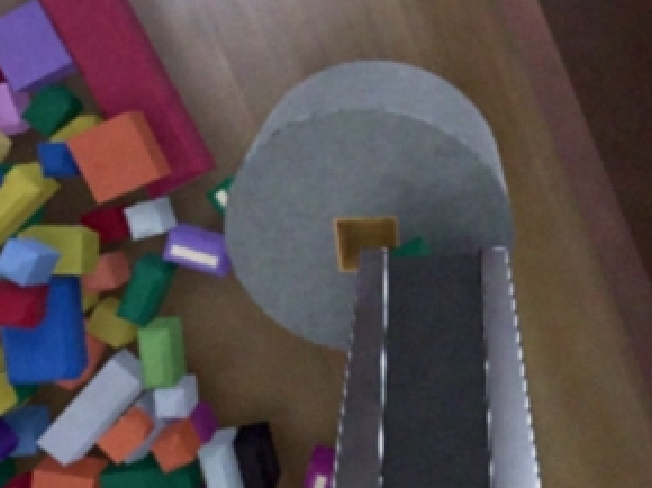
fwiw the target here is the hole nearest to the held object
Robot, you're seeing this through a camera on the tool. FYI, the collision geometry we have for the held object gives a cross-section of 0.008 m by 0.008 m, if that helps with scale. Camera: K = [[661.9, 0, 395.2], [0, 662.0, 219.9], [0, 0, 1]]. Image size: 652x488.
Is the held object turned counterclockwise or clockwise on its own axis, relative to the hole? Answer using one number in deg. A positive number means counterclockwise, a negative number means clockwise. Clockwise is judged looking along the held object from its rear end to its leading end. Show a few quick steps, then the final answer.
Across its leading end, its midline runs from (394, 269) to (431, 251)
Matched to the hole, that would run from (391, 261) to (434, 259)
So it's rolled about 28° counterclockwise
Answer: 28
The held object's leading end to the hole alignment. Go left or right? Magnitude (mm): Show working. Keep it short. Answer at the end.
Leading end at (412, 260), hole at (367, 244)
Gap along the axis ≈ 2.3 mm
Pushed straight in, it lands at (412, 253)
Its miss has a component of 45.7 px right
Scale that way ≈ 5.28 px/mm
Offset = 45.7 / 5.28 = 8.7 mm
Answer: 8.7 mm left
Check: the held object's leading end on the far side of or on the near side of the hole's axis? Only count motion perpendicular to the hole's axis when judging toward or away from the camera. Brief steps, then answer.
Leading end at (412, 260), hole at (367, 244)
Gap along the axis ≈ 2.3 mm
Pushed straight in, it lands at (412, 253)
Its miss has a component of 5.3 px to the far side
Scale that way ≈ 4.45 px/mm
Offset = 5.3 / 4.45 = 1.2 mm
Answer: Far side
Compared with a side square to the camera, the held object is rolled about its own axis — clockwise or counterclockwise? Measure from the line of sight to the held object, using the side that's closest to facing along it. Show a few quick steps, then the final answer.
Across its leading end, its midline runs from (394, 269) to (431, 251)
Square to the camera, that would run from (391, 260) to (434, 260)
So it's rolled about 31° counterclockwise
Answer: Counterclockwise
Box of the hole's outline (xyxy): [336, 218, 398, 269]
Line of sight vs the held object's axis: 33°
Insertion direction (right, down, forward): [0.04, -0.50, 0.87]
